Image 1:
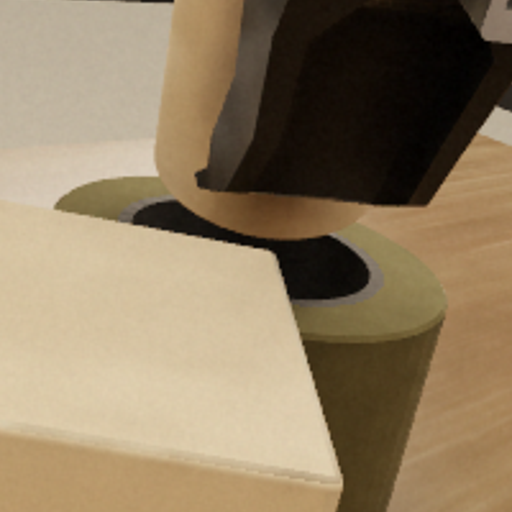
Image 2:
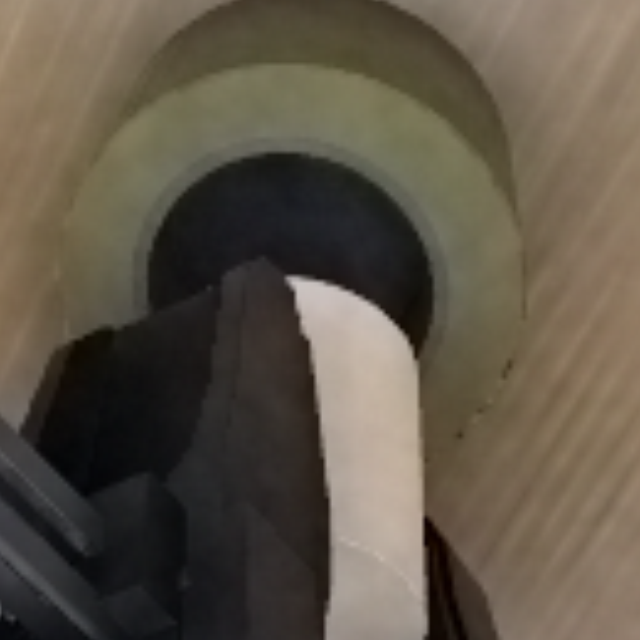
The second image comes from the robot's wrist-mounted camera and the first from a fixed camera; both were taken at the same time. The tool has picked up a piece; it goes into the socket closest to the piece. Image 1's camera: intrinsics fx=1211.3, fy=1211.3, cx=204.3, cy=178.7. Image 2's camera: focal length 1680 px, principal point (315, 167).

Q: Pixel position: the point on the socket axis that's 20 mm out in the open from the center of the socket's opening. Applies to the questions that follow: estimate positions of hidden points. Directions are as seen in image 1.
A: (286, 98)
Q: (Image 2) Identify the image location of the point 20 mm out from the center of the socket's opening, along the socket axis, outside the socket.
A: (274, 374)
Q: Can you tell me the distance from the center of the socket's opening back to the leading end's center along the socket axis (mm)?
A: 12 mm
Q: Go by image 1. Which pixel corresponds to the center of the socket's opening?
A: (251, 245)
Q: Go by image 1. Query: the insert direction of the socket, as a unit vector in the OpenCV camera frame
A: [-0.21, 0.93, 0.28]
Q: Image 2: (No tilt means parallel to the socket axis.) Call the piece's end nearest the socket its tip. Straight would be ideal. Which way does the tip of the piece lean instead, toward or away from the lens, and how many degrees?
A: Toward the lens, 19°
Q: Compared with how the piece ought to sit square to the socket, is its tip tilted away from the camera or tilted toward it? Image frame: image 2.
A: Toward it
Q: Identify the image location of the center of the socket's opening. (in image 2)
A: (289, 292)
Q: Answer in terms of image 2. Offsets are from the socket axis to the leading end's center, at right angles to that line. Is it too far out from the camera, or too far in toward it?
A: Too far out from the camera, 4 mm.
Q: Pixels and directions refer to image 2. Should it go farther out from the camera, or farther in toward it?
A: Farther in toward the camera, 4 mm.
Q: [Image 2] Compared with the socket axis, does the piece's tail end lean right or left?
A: right
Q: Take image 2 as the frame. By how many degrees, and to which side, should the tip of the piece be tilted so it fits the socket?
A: 5° to the right
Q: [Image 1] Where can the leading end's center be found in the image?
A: (266, 166)
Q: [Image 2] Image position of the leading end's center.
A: (283, 375)
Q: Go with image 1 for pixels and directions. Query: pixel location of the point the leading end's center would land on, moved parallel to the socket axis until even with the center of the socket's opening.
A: (244, 254)
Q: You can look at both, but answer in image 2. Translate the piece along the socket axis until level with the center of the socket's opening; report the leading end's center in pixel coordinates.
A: (292, 326)
